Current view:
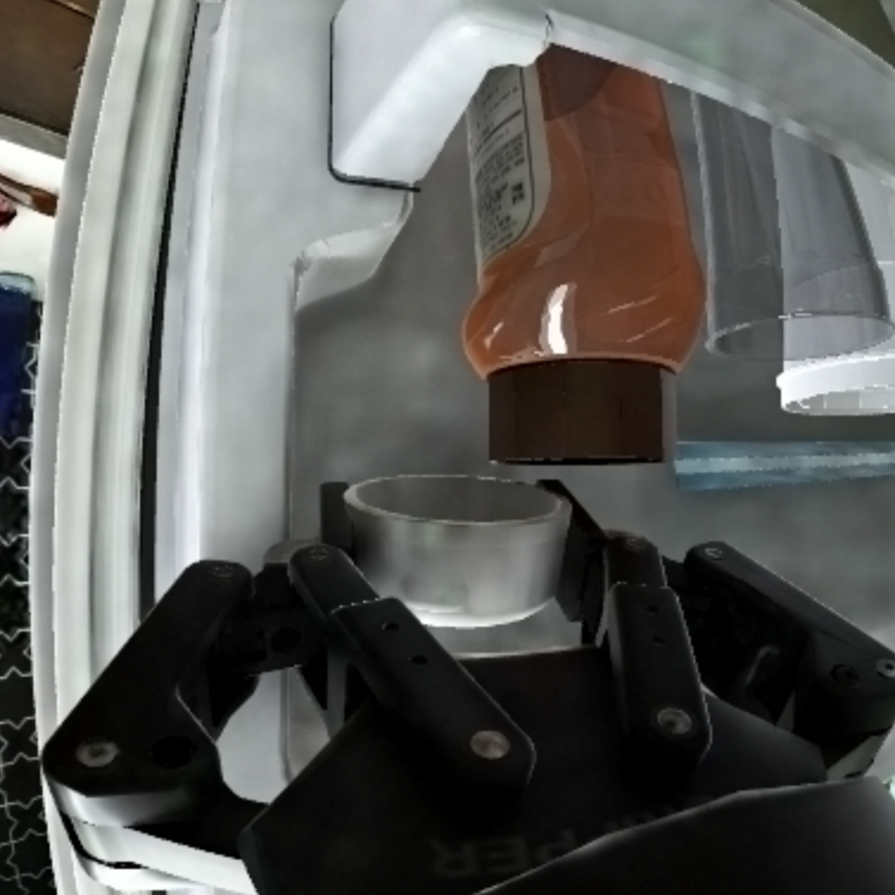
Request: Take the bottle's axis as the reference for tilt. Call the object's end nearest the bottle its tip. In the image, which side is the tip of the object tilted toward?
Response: Right
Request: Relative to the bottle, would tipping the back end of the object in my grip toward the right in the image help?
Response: Yes
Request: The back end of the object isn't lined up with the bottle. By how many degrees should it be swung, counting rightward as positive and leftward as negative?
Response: +3°
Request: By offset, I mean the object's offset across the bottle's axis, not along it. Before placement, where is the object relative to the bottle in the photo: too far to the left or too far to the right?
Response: It's too far to the left.
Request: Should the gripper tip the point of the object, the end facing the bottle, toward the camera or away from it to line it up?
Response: Away from it
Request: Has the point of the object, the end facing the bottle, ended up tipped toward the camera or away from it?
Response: Toward the camera
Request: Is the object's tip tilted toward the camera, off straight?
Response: Yes.
